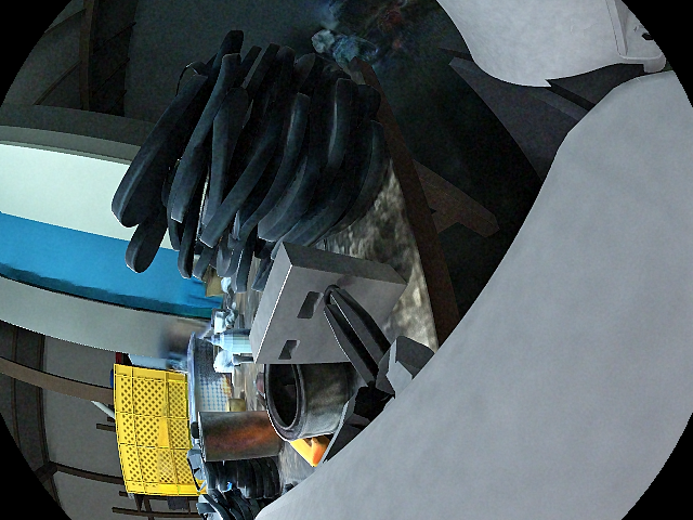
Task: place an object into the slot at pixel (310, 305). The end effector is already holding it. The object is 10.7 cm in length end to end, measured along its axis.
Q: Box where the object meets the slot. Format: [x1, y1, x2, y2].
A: [270, 230, 430, 390]
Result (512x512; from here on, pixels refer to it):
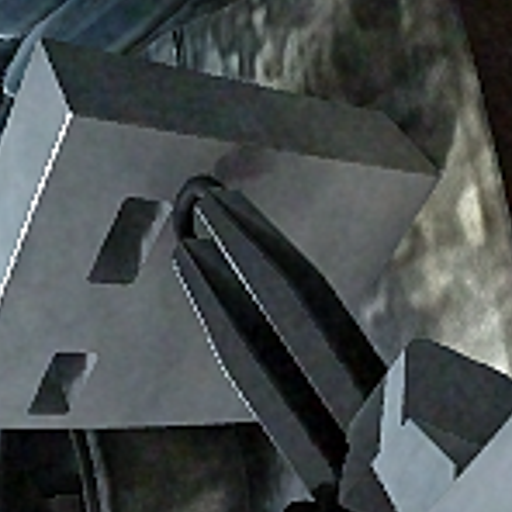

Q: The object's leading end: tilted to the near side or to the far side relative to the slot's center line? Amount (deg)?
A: Near side, 2 degrees

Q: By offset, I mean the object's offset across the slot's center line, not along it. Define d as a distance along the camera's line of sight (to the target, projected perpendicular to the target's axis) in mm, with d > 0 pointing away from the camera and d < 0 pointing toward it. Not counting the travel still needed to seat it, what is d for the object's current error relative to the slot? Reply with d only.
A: -8

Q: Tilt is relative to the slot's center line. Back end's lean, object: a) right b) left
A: a

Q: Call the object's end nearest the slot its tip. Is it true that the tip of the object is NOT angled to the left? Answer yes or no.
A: no

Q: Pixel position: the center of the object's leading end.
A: (182, 190)

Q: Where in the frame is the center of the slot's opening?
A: (129, 243)

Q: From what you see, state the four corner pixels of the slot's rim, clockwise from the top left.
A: (124, 196), (174, 202), (133, 285), (85, 282)

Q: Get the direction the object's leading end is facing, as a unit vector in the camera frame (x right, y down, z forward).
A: [-0.46, -0.53, 0.72]

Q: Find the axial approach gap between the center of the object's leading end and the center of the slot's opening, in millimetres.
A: 2 mm

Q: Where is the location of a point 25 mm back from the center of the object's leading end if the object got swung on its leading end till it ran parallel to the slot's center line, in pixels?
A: (236, 285)

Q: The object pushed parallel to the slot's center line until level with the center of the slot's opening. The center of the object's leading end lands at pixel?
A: (179, 184)
